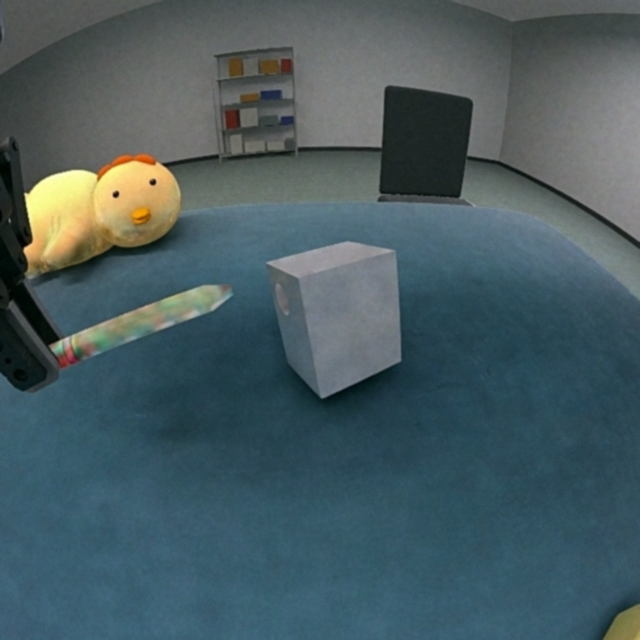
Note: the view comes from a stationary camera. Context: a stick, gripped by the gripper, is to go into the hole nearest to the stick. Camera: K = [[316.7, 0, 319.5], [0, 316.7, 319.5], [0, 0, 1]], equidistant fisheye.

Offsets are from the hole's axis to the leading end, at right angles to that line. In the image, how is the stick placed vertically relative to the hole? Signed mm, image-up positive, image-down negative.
+11 mm
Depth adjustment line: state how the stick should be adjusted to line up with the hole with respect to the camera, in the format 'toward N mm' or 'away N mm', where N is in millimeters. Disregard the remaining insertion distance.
away 3 mm
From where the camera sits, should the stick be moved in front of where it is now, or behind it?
behind
